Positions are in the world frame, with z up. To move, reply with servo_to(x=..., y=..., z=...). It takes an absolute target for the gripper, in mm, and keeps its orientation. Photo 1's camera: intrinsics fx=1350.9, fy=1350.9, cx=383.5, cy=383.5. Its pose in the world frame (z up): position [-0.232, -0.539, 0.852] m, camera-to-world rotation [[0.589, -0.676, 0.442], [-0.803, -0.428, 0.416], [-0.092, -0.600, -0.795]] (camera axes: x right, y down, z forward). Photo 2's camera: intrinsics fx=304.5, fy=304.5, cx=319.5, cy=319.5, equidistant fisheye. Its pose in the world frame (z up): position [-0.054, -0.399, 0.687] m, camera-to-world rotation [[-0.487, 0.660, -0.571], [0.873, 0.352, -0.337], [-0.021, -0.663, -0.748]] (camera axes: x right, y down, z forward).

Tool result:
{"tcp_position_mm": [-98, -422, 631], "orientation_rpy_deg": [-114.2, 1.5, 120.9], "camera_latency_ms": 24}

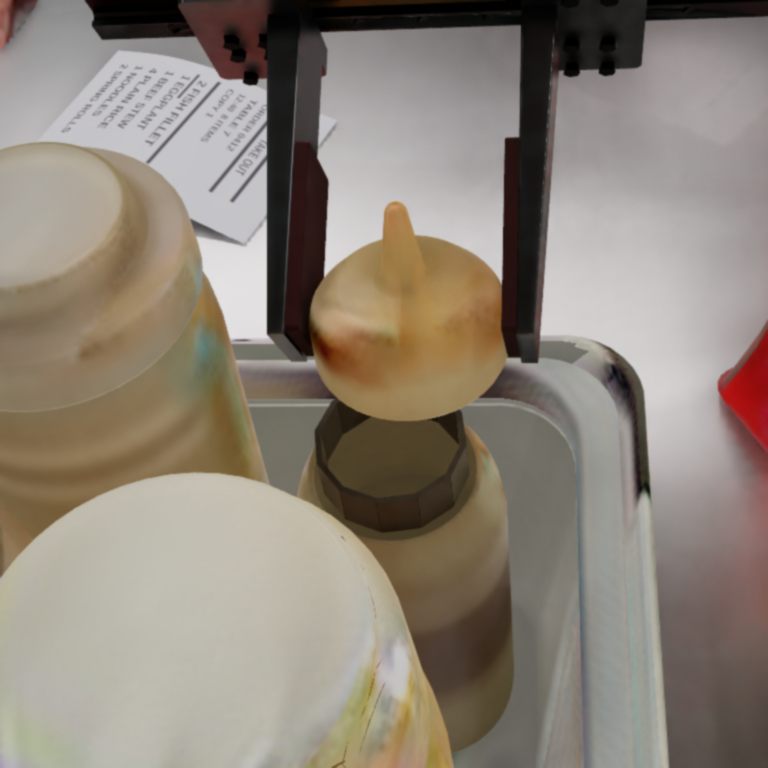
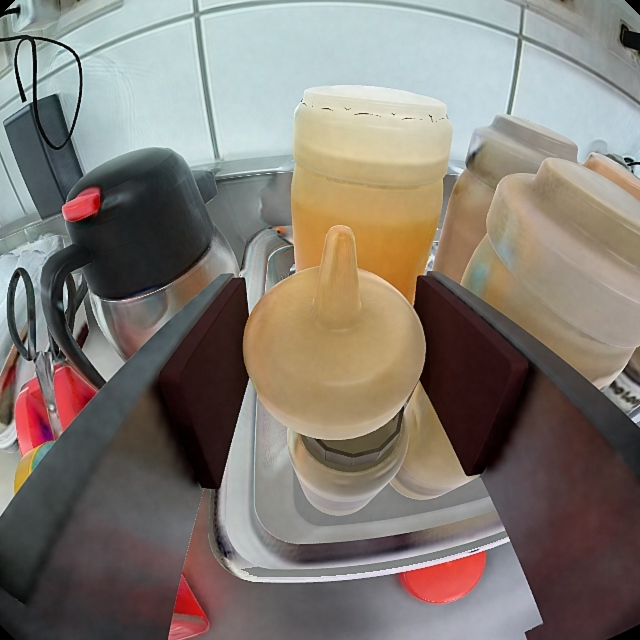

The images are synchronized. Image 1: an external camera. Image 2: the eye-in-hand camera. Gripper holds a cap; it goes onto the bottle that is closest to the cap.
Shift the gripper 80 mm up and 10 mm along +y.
servo_to(x=-98, y=-412, z=711)
